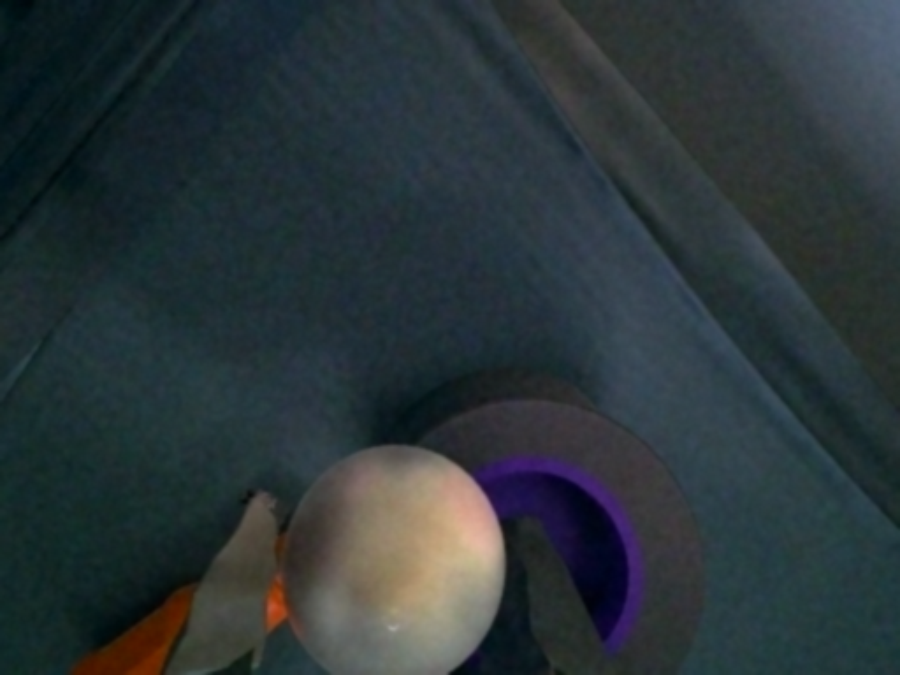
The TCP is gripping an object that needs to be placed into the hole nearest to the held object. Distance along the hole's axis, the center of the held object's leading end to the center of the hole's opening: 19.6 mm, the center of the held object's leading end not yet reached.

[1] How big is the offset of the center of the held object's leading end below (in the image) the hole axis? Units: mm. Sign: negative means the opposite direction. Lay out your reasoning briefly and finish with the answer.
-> Leading end at (396, 555), hole at (531, 570)
Gap along the axis ≈ 19.6 mm
Pushed straight in, it lands at (406, 534)
Its miss has a component of 35.0 px up in the image
Scale that way ≈ 4.99 px/mm
Offset = 35.0 / 4.99 = 7.0 mm
=> -7.0
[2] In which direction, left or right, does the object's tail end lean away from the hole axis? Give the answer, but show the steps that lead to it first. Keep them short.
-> Leading end at (396, 555)
30 mm back along its center line: (385, 606)
If it were straight, that would be at (371, 602)
The difference has a component of 14.2 px right
At about 7.33 px/mm, that's 14.2 / 7.33 = 1.9 mm
Its tail end leans asin(1.9 / 30) = 4° that way, so its leading end points left
=> right
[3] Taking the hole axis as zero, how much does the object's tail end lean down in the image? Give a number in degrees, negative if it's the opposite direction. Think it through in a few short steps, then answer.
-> Leading end at (396, 555)
30 mm back along its center line: (385, 606)
If it were straight, that would be at (371, 602)
The difference has a component of 5.0 px down in the image
At about 7.59 px/mm, that's 5.0 / 7.59 = 0.7 mm
Its tail end leans asin(0.7 / 30) = 1° that way, so its leading end points up in the image
=> 1
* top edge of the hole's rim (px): (529, 470)
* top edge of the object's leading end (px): (396, 444)
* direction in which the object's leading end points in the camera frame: [-0.03, 0.08, 1.00]
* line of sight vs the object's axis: 13 degrees
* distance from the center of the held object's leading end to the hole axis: 26.5 mm
